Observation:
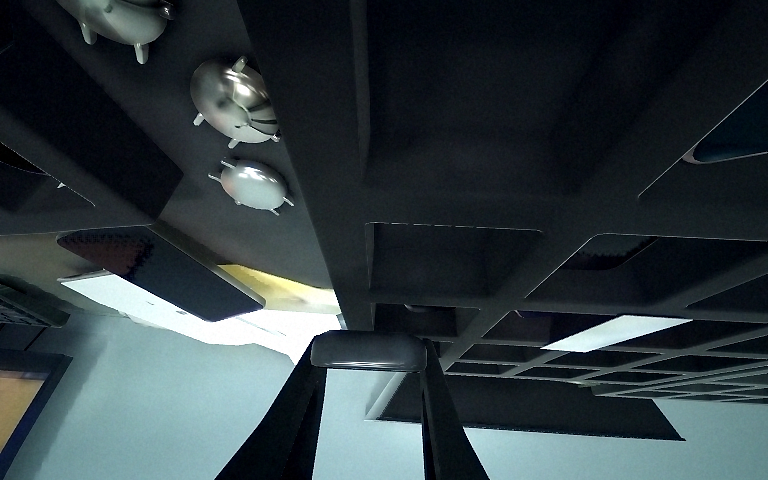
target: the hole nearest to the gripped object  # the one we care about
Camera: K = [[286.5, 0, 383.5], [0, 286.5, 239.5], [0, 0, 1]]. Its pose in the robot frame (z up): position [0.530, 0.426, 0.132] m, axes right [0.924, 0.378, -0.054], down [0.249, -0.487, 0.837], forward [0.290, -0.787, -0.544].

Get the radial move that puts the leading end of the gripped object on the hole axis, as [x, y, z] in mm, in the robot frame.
[23.0, 11.3, 0.0]
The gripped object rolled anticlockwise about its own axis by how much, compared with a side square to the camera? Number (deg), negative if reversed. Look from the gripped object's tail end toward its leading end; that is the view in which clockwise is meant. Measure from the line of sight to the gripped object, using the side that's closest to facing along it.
4.6
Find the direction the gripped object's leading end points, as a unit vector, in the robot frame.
[-0.08, 0.16, -0.98]
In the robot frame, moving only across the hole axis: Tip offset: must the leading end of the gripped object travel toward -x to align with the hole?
No
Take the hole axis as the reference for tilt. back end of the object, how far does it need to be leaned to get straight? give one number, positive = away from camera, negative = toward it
-10.4°
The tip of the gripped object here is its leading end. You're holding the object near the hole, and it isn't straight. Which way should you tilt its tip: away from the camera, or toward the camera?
away
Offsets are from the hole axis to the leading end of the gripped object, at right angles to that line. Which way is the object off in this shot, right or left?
It's off to the left.
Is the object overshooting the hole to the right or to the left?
left
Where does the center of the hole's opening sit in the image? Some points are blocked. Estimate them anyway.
[439, 268]
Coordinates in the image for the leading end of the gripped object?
[373, 335]
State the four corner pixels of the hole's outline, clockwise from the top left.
[362, 222], [547, 231], [489, 298], [369, 292]
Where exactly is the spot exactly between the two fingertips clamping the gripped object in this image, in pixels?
[373, 342]
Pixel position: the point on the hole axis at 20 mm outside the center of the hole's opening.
[441, 315]
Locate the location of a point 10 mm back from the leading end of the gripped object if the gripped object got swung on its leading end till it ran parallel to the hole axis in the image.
[371, 364]
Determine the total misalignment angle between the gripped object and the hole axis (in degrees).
10.4 deg
